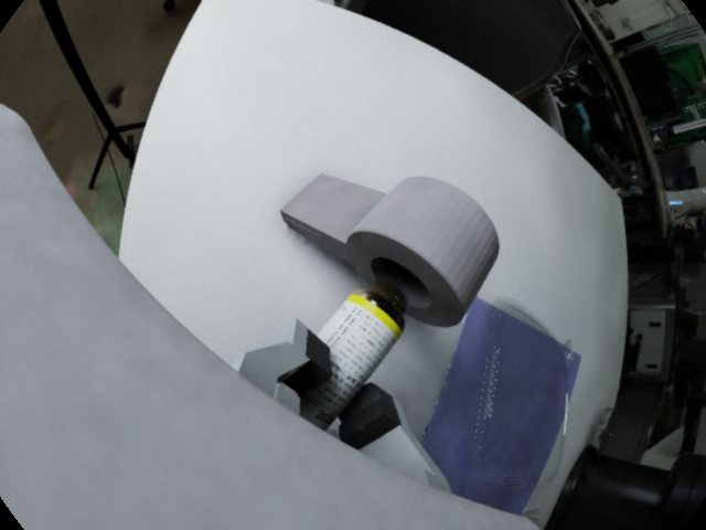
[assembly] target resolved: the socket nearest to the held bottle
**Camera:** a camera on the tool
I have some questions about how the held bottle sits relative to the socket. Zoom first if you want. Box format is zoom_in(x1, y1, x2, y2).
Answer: zoom_in(230, 210, 450, 430)
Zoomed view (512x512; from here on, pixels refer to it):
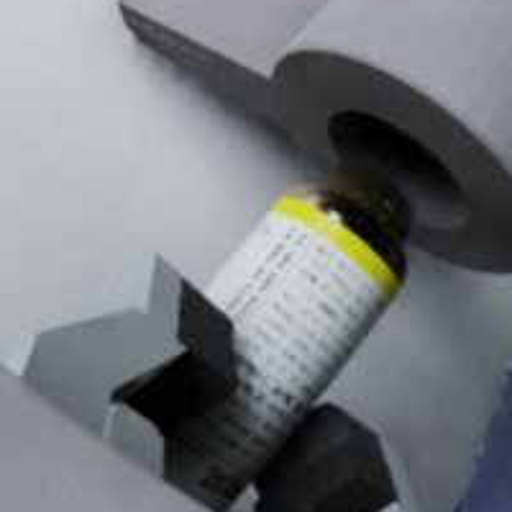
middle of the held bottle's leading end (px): [377, 195]
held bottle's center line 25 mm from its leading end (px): [282, 318]
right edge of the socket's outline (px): [464, 225]
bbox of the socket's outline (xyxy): [327, 110, 470, 229]
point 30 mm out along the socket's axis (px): [276, 325]

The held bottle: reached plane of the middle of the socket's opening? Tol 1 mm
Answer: no
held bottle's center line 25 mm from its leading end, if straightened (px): [281, 317]
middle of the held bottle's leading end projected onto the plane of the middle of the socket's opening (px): [388, 182]
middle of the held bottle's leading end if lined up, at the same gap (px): [385, 186]

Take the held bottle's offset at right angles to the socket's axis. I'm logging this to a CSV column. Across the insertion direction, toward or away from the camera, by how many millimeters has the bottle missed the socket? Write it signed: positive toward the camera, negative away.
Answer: -5

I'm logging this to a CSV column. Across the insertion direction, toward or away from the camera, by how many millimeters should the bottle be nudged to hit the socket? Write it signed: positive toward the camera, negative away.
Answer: 5

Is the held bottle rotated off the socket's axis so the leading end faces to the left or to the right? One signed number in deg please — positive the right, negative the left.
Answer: 0

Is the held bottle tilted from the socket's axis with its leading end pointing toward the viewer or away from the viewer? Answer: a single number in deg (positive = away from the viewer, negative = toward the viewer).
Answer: -1

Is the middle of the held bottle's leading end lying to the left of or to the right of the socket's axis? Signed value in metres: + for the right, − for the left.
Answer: 0.000

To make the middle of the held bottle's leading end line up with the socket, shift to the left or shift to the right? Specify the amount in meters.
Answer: 0.000 m
